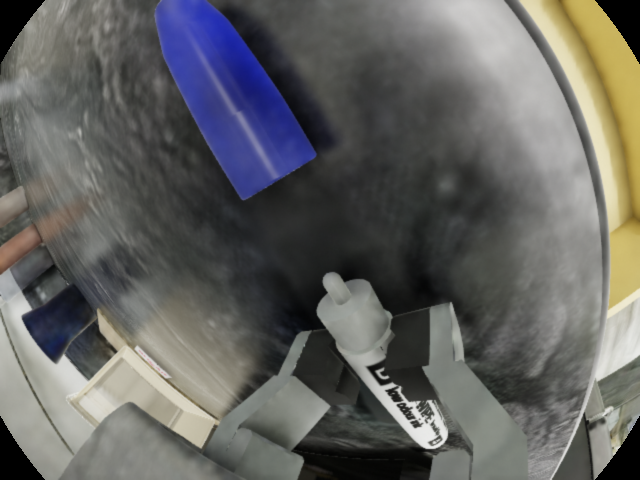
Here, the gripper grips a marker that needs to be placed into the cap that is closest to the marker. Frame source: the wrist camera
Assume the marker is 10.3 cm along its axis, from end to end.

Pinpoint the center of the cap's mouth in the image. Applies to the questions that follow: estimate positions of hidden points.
[279, 177]
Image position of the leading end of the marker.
[327, 274]
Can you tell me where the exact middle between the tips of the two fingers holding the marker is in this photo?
[379, 330]
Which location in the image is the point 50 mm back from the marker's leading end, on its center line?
[402, 389]
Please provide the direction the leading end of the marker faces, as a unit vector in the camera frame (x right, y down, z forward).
[-0.50, -0.82, -0.29]
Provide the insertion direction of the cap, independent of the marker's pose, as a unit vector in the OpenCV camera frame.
[-0.49, -0.81, -0.32]
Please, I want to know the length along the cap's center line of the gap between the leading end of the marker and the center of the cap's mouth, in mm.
22.1 mm
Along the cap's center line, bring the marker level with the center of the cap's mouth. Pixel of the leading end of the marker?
[271, 183]
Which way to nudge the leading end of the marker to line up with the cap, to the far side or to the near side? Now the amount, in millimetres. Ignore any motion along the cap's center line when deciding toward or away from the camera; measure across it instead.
Hard to tell from this view: somewhere between 6.0 mm to the near side and 20.0 mm to the far side. I'd look again from closer, or from another side.
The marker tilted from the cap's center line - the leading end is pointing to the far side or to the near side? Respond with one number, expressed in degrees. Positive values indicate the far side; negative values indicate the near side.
1
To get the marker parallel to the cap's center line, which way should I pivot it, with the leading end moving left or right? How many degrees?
0 deg
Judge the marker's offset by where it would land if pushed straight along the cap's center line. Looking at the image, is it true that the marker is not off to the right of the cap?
Yes
